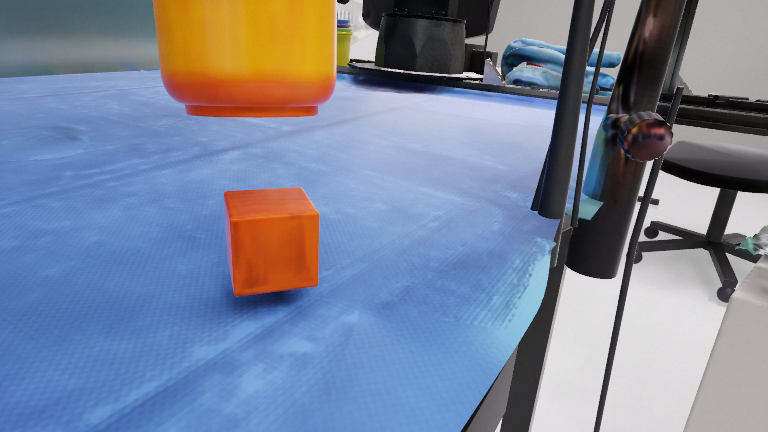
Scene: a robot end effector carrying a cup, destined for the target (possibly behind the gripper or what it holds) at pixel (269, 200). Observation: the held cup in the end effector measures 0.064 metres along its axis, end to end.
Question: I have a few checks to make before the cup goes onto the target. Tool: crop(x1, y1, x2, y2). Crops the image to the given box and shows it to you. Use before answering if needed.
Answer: crop(110, 0, 480, 370)
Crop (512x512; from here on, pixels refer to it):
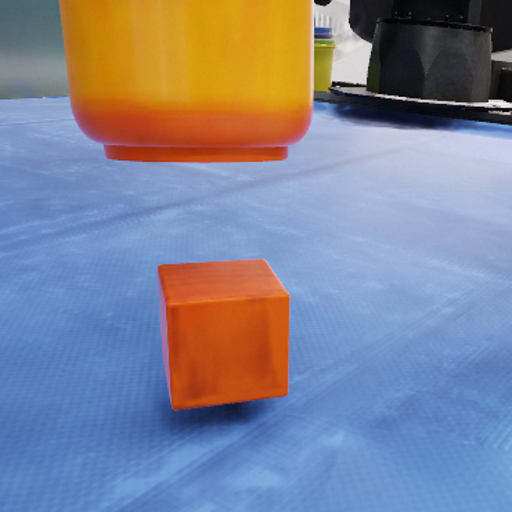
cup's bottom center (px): (199, 158)
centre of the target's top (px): (220, 277)
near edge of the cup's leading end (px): (198, 162)
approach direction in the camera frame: [-0.06, 0.93, 0.36]
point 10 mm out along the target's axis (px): (219, 234)
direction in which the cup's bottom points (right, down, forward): [-0.02, 0.97, 0.24]
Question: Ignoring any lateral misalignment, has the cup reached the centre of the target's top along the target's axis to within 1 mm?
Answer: no
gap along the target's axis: 24.8 mm
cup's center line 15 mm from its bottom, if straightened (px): (196, 86)
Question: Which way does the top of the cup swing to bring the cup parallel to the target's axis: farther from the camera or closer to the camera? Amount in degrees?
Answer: 8° closer
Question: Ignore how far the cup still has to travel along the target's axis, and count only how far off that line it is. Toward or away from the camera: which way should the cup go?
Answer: Toward the camera
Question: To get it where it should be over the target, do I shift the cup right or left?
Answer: right
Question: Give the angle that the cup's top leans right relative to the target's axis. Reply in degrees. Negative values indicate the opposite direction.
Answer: -1
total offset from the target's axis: 8.9 mm
